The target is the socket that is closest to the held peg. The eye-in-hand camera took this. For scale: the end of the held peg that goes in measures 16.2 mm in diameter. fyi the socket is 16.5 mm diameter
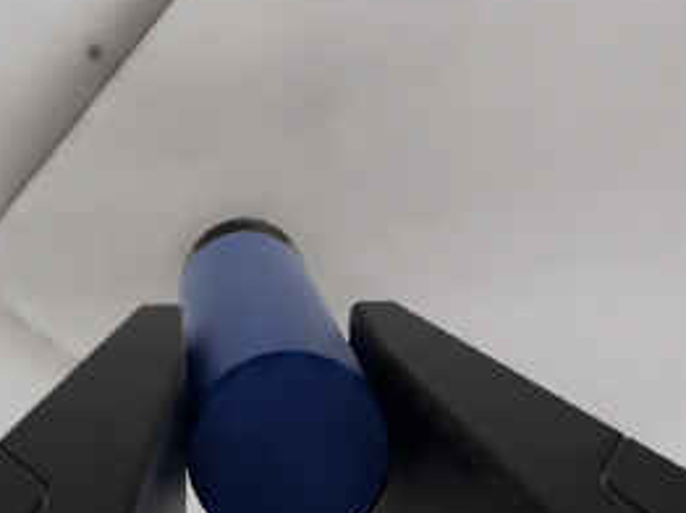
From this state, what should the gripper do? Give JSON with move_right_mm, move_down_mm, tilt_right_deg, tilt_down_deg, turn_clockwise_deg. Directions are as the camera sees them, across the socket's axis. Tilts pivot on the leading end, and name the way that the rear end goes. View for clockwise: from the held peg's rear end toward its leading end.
{"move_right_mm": 1.0, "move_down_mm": 2.9, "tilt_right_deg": -1, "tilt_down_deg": 1, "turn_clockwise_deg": 0}
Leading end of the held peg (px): [245, 296]
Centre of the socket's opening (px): [244, 278]
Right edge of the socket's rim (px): [305, 278]
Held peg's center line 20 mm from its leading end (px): [258, 343]
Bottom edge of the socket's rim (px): [244, 337]
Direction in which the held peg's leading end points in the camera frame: [-0.01, -0.08, 1.00]
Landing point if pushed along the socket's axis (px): [237, 257]
